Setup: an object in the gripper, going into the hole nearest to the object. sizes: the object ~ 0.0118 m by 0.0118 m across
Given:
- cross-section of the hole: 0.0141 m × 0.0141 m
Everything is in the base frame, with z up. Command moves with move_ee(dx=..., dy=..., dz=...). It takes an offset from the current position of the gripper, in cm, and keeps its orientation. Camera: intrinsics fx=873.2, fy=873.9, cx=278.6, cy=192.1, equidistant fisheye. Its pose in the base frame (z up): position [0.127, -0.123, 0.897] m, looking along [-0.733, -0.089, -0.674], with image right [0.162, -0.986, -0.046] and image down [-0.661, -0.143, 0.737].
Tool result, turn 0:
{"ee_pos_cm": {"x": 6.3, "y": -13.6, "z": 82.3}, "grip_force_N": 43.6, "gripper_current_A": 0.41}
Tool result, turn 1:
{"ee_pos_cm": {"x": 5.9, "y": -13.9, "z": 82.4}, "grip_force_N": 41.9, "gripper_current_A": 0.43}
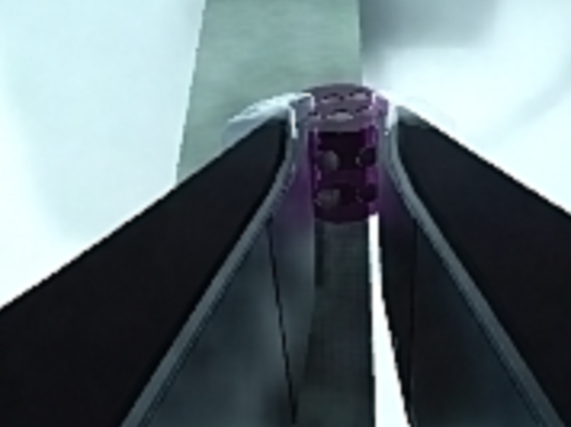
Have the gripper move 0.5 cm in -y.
move_ee(dx=0.0, dy=-0.5, dz=0.0)
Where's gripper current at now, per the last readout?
0.43 A
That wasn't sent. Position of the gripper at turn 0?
{"x": 6.3, "y": -13.6, "z": 82.3}
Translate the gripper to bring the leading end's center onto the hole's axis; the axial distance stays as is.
move_ee(dx=-0.2, dy=0.9, dz=0.3)
